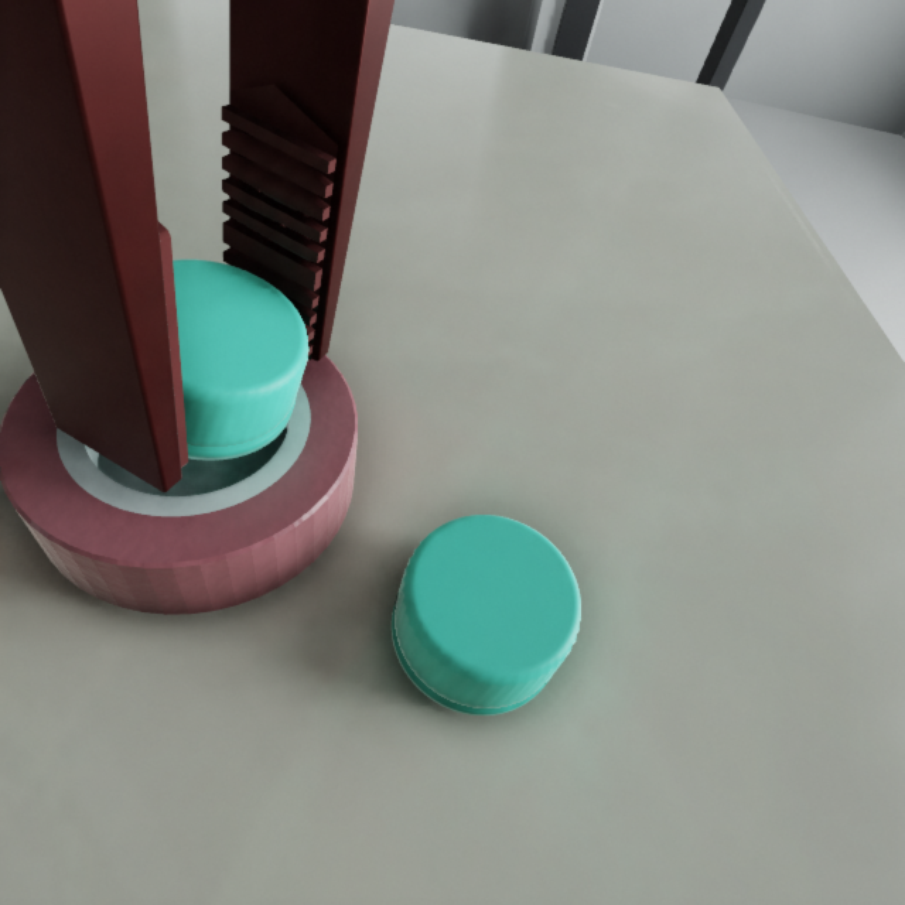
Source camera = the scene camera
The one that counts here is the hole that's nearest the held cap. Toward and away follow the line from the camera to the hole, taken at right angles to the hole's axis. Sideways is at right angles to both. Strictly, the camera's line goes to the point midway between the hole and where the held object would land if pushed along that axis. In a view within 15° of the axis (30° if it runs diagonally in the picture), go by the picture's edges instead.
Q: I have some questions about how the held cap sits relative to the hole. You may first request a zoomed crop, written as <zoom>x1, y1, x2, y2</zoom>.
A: <zoom>0, 190, 380, 570</zoom>
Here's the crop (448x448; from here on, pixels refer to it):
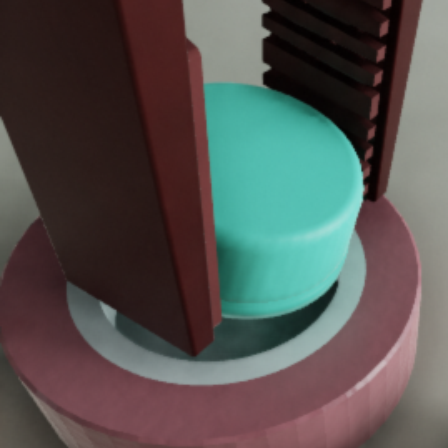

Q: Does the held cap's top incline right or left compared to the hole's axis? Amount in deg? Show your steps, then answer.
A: Bottom at (240, 231)
10 mm back along its center line: (247, 189)
If it were straight, that would be at (231, 184)
The difference has a component of 15.0 px right
At about 7.14 px/mm, that's 15.0 / 7.14 = 2.1 mm
Its top leans asin(2.1 / 10) = 12° that way, so its bottom points left
So: 12° right

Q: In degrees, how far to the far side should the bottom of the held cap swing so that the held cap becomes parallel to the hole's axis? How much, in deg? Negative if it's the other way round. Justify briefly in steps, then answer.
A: Bottom at (240, 231)
10 mm back along its center line: (247, 189)
If it were straight, that would be at (231, 184)
The difference has a component of 5.2 px to the near side
At about 4.67 px/mm, that's 5.2 / 4.67 = 1.1 mm
Its top leans asin(1.1 / 10) = 6° that way, so its bottom points to the far side
So: -6

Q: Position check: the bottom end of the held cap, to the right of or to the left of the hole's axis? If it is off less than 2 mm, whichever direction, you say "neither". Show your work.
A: Bottom at (240, 231), hole at (224, 267)
Gap along the axis ≈ 4.5 mm
Pushed straight in, it lands at (244, 250)
Its miss has a component of 23.3 px right
Scale that way ≈ 6.61 px/mm
Offset = 23.3 / 6.61 = 3.5 mm
So: right

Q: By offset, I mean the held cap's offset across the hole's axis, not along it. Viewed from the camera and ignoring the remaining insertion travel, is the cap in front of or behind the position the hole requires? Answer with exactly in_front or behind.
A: behind

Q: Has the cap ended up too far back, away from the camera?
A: Yes

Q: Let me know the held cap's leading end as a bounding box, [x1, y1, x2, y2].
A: [121, 154, 345, 318]

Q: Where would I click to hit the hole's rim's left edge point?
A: (96, 288)

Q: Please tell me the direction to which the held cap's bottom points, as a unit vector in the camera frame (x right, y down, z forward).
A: [-0.40, 0.55, 0.73]

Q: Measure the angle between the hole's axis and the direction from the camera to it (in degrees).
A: 42

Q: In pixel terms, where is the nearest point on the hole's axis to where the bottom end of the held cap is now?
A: (219, 248)
